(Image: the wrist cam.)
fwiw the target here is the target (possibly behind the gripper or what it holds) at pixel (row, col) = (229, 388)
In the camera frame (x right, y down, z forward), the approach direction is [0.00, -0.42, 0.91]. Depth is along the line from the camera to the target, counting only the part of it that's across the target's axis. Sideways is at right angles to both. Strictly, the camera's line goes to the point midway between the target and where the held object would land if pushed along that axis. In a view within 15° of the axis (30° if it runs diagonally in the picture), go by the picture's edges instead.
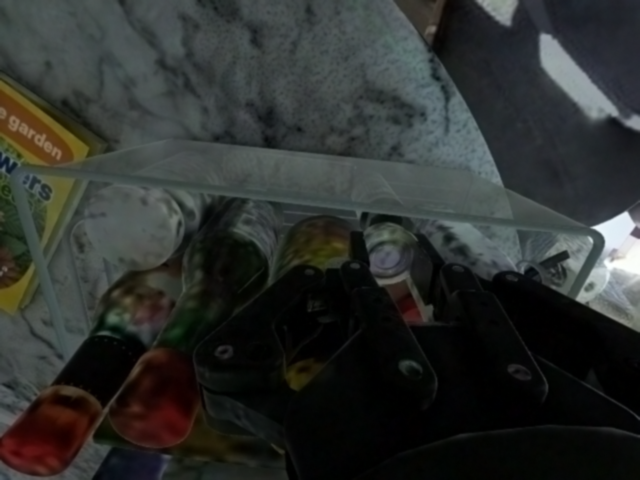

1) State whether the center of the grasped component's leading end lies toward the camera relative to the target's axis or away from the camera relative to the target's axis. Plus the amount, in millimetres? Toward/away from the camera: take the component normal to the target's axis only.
Away, 4 mm
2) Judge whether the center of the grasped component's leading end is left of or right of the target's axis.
Left
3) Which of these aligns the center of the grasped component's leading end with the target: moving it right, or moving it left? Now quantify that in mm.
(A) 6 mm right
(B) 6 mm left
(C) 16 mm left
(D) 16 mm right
A
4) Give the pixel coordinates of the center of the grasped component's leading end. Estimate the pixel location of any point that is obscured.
(383, 244)
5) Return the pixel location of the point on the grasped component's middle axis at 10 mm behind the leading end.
(386, 255)
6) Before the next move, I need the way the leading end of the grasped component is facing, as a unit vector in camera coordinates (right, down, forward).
[0.02, -0.54, 0.84]
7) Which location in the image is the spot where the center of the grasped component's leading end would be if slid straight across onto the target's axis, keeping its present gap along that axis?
(390, 233)
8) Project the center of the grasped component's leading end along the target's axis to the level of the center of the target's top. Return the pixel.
(381, 239)
